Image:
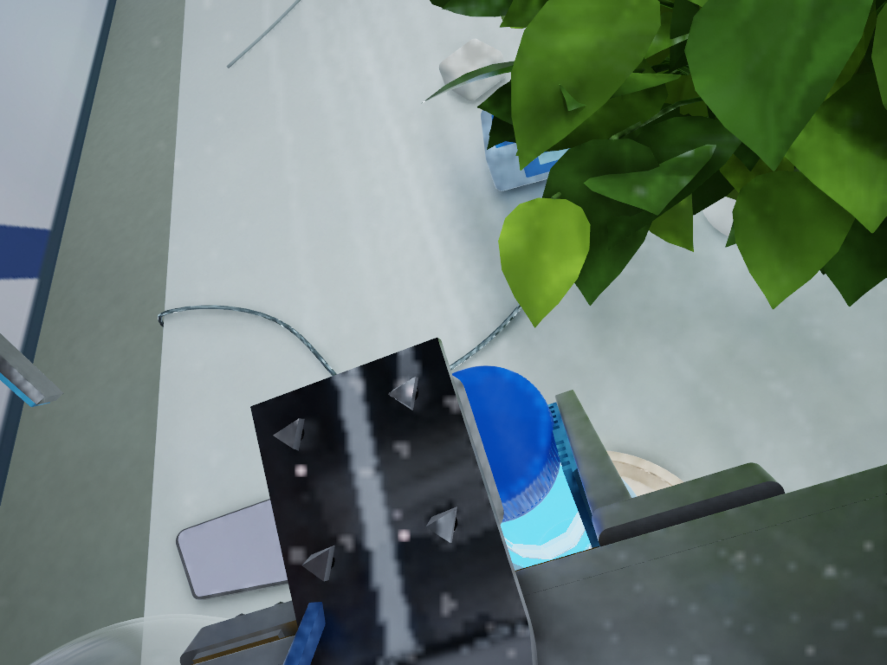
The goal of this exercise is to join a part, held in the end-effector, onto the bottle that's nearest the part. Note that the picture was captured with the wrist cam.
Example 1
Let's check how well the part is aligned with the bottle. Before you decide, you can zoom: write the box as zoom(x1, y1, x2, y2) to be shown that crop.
zoom(390, 370, 670, 650)
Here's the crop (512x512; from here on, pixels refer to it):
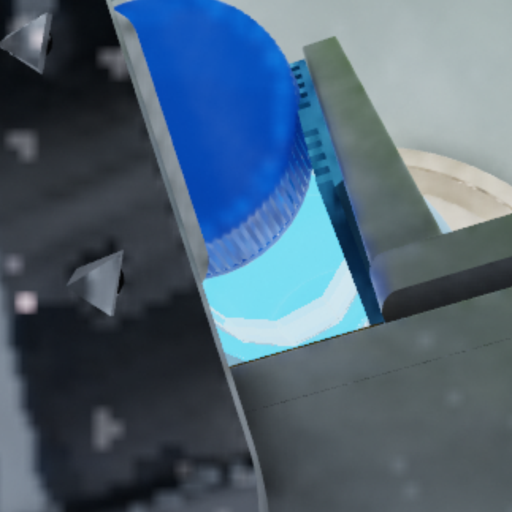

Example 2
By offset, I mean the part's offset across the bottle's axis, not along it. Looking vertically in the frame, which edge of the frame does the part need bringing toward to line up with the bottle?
The bottom edge

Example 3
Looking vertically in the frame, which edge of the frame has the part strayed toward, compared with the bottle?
The top edge

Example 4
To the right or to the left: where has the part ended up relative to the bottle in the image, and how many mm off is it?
To the left, 6 mm

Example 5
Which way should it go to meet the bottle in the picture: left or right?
Right

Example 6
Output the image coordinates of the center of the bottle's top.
[254, 223]

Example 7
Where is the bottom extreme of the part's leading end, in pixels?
[195, 282]

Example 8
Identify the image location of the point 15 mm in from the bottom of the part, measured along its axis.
[166, 123]

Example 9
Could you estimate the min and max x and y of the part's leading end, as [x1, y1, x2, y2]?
[72, 42, 313, 281]

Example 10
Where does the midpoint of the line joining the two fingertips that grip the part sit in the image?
[193, 152]

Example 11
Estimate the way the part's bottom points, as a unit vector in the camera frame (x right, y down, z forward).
[0.30, 0.50, 0.81]

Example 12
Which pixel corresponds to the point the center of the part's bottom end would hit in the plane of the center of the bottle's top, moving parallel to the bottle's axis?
[217, 191]

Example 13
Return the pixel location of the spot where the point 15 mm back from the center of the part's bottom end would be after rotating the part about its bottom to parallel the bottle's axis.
[165, 123]
